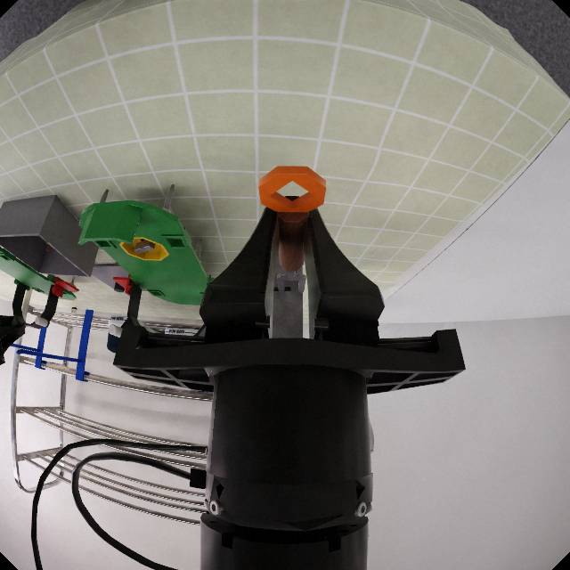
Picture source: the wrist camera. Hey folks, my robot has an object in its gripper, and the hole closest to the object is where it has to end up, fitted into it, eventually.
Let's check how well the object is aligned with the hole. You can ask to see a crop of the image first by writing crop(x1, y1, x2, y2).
crop(220, 240, 330, 350)
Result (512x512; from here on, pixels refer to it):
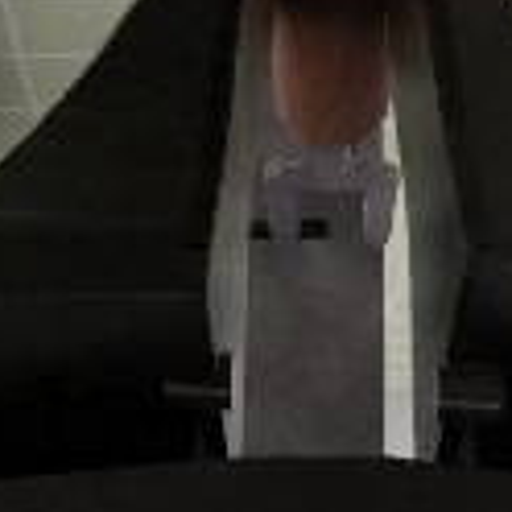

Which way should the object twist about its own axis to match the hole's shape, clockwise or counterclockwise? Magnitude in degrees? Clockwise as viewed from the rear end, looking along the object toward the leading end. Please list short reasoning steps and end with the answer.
Across its leading end, its midline runs from (277, 243) to (385, 244)
Matched to the hole, that would run from (277, 243) to (385, 244)
So it's rolled about 0°
Answer: 0 degrees

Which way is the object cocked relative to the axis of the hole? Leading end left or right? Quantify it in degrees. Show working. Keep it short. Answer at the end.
Leading end at (331, 243)
50 mm back along its center line: (332, 152)
If it were straight, that would be at (325, 149)
The difference has a component of 5.7 px right
At about 5.87 px/mm, that's 5.7 / 5.87 = 1.0 mm
Its rear end leans asin(1.0 / 50) = 1° that way, so its leading end points left
Answer: Left, 1 degree

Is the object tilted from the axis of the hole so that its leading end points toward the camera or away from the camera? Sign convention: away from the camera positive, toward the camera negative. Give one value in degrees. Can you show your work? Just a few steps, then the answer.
If it were straight, the object would be seen about 19° from end-on
It's seen about 18° from end-on
Its rear end leans 19 - 18 = 1° toward the camera, so its leading end points away from the camera
Answer: 1

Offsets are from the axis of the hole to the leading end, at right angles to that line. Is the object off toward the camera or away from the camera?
toward the camera

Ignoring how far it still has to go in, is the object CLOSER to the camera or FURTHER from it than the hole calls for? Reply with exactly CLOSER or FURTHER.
CLOSER

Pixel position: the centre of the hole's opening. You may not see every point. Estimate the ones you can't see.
(266, 229)

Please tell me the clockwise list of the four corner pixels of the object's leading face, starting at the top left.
(277, 237), (385, 238), (385, 250), (277, 249)

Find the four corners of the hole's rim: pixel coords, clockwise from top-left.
(207, 220), (327, 219), (327, 238), (206, 238)

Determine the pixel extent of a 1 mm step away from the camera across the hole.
4.5

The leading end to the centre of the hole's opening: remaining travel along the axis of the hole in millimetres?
Can't tell exactly at this size: roughly 0 to 11 mm. A closer look would settle it.

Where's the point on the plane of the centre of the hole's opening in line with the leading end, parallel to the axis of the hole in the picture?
(331, 245)
